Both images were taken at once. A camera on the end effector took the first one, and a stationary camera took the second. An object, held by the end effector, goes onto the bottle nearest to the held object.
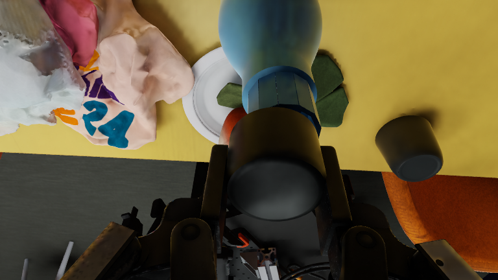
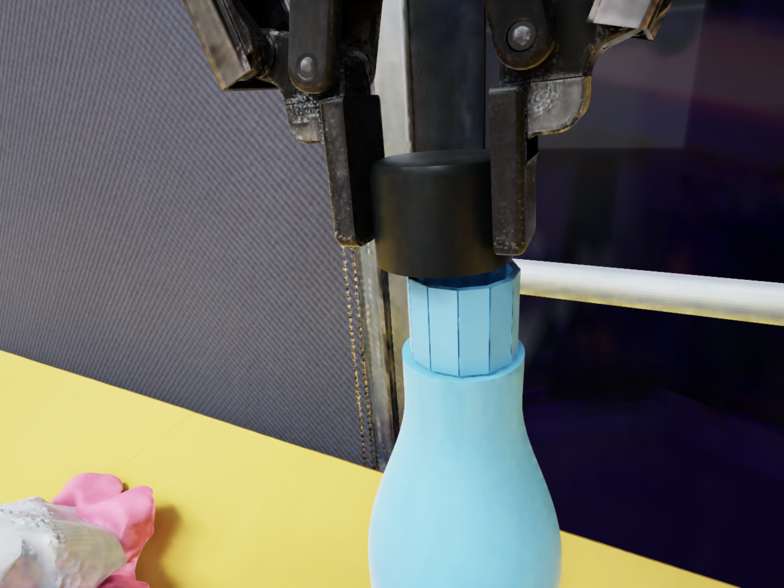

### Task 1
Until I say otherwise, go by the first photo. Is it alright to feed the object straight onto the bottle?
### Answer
No. Tilt the object's rear end 3° away from the viewer, pivoting on its leading end. Move the object 5 mm to the right and 2 mm toward the viewer. Then guide it straight on.
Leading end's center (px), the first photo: [273, 143]
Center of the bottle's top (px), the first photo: [283, 133]
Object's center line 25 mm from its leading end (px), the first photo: [274, 187]
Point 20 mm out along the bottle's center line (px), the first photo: [287, 168]
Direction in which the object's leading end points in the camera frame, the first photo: [0.04, -0.63, 0.77]
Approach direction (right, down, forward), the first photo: [0.01, -0.67, 0.74]
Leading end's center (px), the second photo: [443, 257]
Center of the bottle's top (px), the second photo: [462, 268]
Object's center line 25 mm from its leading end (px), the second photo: [440, 165]
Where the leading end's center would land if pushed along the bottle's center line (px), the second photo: [444, 269]
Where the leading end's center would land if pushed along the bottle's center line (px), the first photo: [272, 137]
